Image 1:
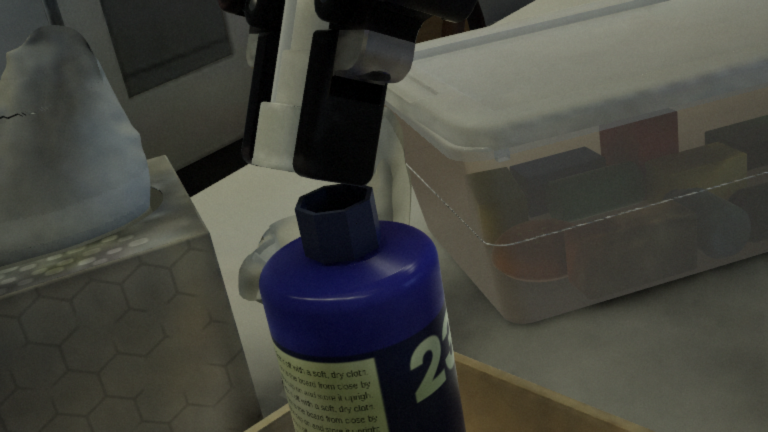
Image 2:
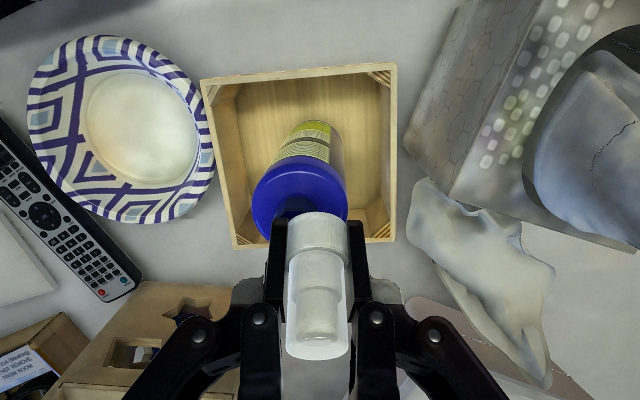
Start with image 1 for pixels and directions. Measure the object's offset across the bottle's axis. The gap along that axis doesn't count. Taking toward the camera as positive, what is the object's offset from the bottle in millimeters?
-8 mm
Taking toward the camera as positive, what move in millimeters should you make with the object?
8 mm
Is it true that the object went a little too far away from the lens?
Yes
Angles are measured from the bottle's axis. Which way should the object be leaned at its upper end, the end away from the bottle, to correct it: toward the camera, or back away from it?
Toward the camera
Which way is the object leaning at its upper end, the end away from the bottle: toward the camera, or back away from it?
Back away from it
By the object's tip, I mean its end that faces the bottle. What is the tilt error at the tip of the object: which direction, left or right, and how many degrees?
Left, 21°
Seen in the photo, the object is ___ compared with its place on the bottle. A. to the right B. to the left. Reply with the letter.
B
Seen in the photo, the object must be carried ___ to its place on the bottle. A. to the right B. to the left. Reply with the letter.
A
